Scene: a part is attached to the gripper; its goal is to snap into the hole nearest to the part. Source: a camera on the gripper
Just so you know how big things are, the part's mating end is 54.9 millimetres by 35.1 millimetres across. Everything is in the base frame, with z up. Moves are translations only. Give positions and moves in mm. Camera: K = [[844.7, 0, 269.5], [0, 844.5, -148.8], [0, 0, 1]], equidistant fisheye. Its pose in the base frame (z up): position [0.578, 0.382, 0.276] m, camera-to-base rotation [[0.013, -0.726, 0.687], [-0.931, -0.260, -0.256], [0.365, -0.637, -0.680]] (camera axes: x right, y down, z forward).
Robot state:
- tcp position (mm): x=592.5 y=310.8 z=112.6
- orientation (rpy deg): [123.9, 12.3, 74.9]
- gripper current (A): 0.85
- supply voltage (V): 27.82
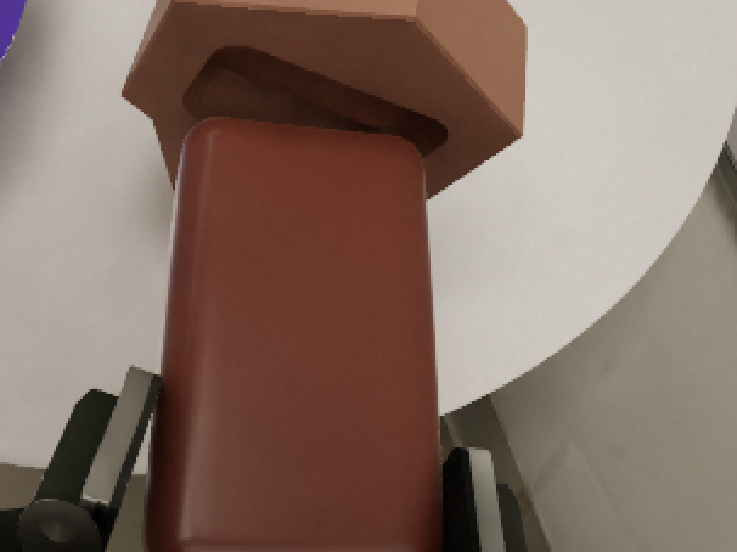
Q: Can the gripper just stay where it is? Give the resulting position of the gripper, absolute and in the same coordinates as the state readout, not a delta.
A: x=592.5 y=310.8 z=112.6
